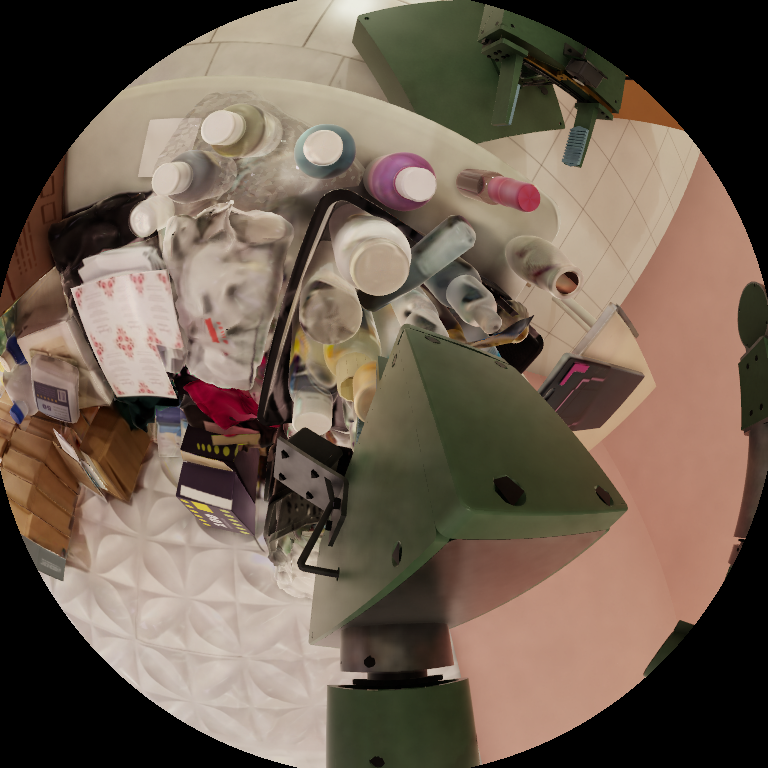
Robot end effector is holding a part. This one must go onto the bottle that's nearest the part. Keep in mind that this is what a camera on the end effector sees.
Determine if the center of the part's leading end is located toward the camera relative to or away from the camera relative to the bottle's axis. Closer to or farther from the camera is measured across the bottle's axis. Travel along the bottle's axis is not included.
Toward
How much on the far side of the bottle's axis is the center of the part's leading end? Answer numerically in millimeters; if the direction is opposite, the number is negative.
-12.1
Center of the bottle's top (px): [357, 388]
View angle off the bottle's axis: 46 degrees
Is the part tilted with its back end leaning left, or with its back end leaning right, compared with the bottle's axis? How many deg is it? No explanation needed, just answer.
Left, 1 degree
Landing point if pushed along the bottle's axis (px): [375, 374]
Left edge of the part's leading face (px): [352, 386]
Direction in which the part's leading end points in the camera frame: [-0.13, -0.51, 0.85]
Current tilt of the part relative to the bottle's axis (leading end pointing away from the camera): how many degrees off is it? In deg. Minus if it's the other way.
15
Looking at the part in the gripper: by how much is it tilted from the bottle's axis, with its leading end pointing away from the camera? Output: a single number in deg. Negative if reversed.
15
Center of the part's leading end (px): [377, 382]
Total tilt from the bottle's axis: 15 degrees
